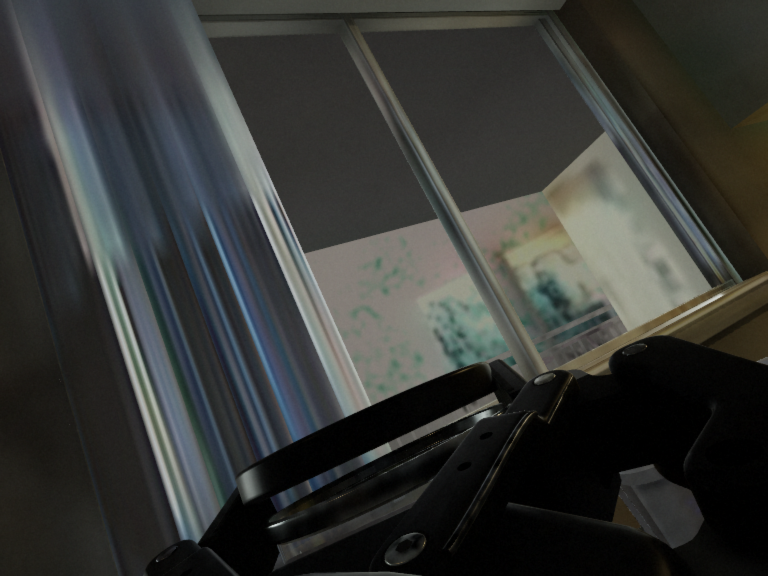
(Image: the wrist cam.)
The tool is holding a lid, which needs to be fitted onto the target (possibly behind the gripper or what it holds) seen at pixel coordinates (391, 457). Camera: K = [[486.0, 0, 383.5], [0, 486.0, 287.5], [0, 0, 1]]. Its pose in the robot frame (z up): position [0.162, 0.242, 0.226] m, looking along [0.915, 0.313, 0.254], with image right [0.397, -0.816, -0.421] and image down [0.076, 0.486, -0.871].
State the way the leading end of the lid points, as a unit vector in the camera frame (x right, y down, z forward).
[0.41, 0.87, -0.27]
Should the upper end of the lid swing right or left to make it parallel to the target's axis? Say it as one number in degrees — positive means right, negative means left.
-1
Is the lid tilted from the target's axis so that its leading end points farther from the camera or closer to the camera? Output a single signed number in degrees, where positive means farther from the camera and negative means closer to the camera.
-1
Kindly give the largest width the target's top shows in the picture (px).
284 px
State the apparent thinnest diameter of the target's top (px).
17 px
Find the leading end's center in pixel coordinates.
[377, 446]
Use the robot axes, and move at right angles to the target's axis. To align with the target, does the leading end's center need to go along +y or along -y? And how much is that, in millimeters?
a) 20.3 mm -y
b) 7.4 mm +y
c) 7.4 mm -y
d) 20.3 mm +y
c
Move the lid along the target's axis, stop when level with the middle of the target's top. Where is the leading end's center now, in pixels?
[383, 459]
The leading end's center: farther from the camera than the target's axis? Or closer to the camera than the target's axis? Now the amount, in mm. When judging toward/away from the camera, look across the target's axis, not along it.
Can't tell exactly from this view: probably between 6.0 mm farther and 26.0 mm farther. A closer look or another angle would help.
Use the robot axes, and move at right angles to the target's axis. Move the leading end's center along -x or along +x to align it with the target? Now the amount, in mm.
-x, 9.6 mm
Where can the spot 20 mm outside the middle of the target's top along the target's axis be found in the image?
[362, 391]
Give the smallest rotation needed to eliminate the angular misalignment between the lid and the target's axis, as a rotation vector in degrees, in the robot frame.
[0, -1, 0]
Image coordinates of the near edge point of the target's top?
[397, 466]
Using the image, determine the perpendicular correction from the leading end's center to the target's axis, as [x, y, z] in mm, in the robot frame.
[-9.6, -7.4, 0.0]
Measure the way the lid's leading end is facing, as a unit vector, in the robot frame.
[-0.02, 0.01, -1.00]
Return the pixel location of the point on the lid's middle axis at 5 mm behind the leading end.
[371, 430]
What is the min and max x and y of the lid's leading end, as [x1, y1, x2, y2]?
[244, 388, 501, 508]
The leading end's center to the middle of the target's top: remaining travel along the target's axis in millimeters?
4.2 mm
